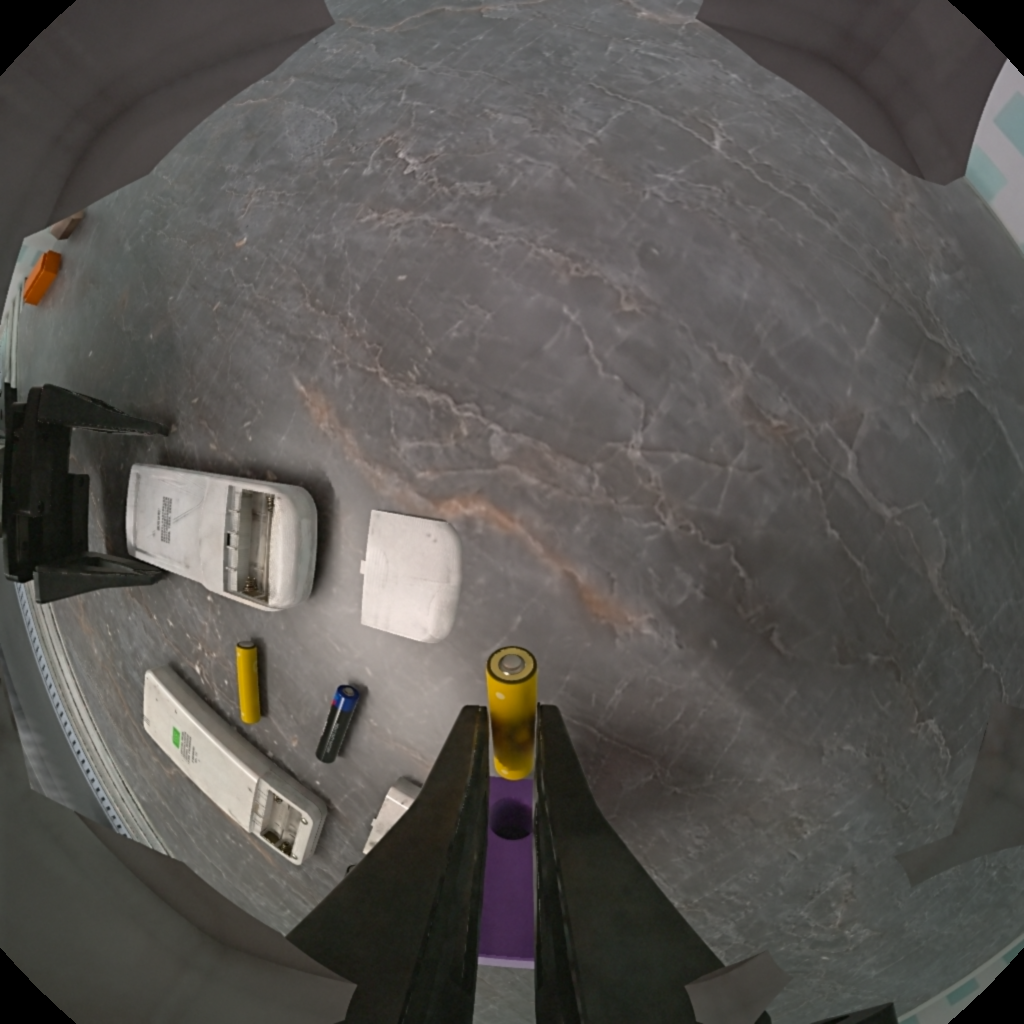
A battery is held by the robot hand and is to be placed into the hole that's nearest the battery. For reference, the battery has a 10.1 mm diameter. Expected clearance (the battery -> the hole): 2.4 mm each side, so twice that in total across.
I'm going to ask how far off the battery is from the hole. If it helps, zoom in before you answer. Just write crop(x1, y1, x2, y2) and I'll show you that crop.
crop(380, 660, 580, 860)
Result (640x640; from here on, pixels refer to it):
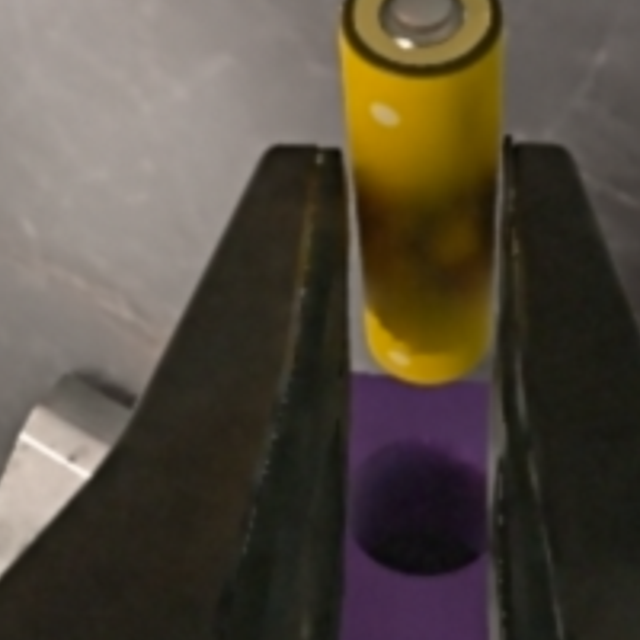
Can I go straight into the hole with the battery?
Not yet. Shift the battery 5.2 mm toward the camera. Then slide it straight in.
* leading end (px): (429, 337)
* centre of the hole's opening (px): (424, 505)
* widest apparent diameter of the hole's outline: 162 px
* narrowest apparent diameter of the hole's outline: 139 px
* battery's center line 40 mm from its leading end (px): (422, 38)
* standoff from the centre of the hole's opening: 24.9 mm
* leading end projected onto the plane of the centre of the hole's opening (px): (426, 457)
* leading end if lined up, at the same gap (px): (427, 391)
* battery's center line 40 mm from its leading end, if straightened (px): (436, 29)
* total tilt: 2°
